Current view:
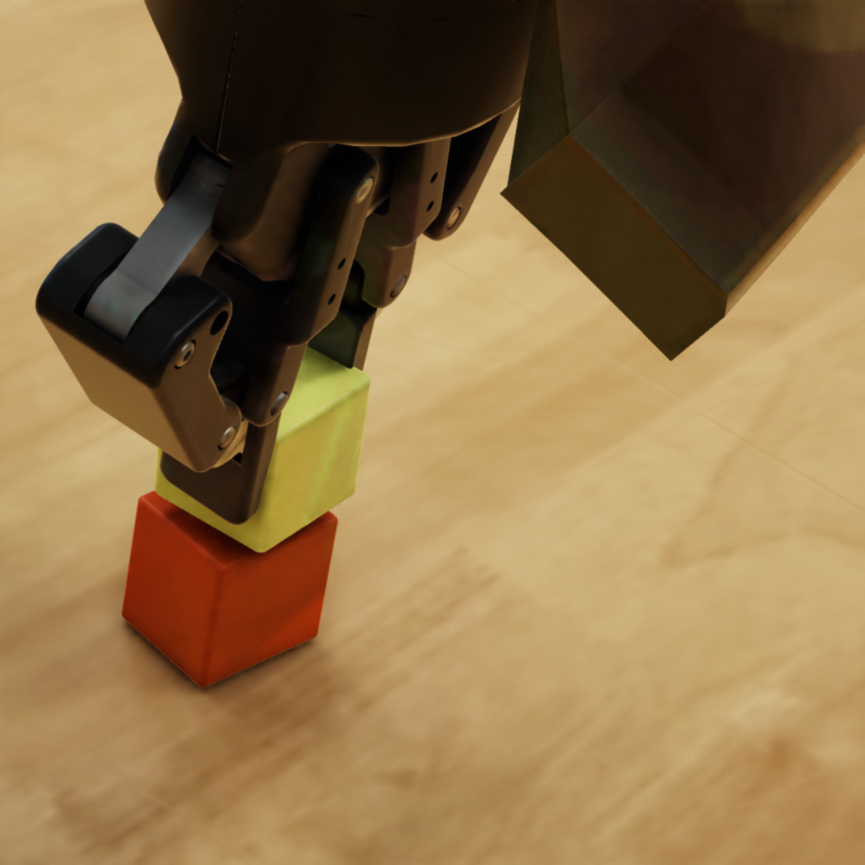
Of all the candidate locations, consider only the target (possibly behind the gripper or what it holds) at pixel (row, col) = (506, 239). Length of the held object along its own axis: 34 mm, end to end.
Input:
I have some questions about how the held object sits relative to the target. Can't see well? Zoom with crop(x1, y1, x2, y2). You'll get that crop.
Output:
crop(0, 280, 470, 750)
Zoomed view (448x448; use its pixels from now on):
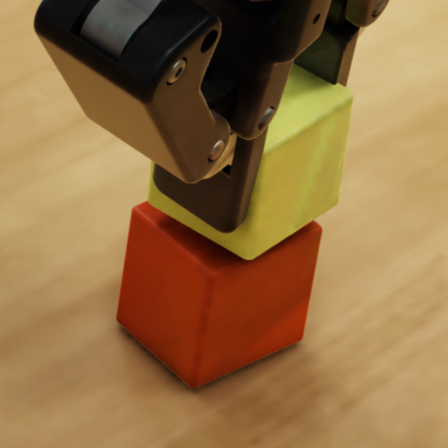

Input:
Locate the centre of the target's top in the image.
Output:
(228, 216)

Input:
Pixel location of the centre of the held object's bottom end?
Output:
(243, 202)

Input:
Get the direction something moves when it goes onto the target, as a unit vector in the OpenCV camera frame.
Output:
[-0.16, 0.80, 0.58]

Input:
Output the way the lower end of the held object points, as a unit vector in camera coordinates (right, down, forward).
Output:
[-0.11, 0.69, 0.72]

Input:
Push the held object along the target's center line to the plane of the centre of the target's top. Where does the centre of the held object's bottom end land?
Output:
(240, 220)

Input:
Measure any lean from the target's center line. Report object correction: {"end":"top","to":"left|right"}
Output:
{"end":"top","to":"right"}

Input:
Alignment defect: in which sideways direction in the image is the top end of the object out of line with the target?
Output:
Left

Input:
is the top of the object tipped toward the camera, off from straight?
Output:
yes

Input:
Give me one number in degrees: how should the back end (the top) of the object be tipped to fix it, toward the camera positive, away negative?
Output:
-10.2°

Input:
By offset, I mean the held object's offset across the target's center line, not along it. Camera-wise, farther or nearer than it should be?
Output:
Nearer

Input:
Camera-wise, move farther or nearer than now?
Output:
Farther

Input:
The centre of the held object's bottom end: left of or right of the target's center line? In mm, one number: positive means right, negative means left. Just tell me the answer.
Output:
3

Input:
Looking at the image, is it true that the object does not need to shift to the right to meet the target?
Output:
Yes
